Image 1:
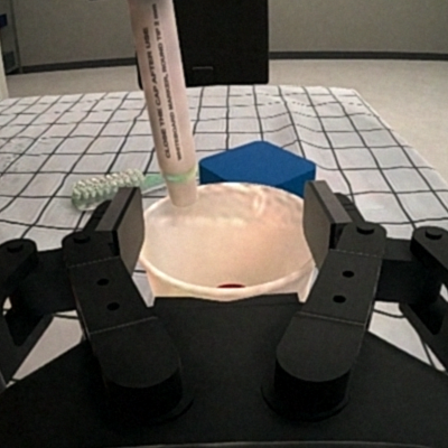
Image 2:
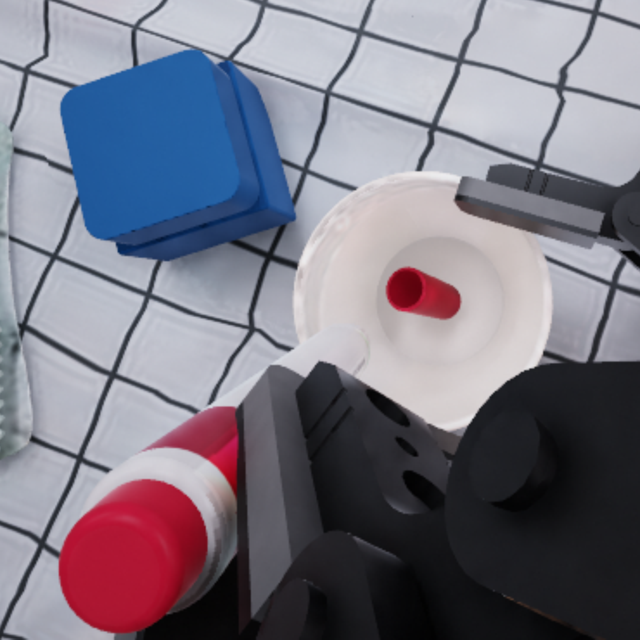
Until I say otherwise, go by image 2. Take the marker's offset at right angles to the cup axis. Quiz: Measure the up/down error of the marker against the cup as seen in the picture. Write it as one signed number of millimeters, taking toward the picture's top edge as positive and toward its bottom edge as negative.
-12.5 mm
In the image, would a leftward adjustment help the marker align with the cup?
No
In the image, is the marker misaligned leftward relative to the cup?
Yes
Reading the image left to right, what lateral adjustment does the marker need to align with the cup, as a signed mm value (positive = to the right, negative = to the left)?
+19.1 mm
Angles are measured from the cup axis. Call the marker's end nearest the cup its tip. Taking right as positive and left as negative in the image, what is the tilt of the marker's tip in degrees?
-2°
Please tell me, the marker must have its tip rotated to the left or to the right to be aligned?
To the right.
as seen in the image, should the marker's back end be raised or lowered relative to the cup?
it should be raised.
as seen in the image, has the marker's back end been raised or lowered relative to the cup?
it's been lowered.
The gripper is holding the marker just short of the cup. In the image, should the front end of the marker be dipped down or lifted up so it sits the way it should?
down
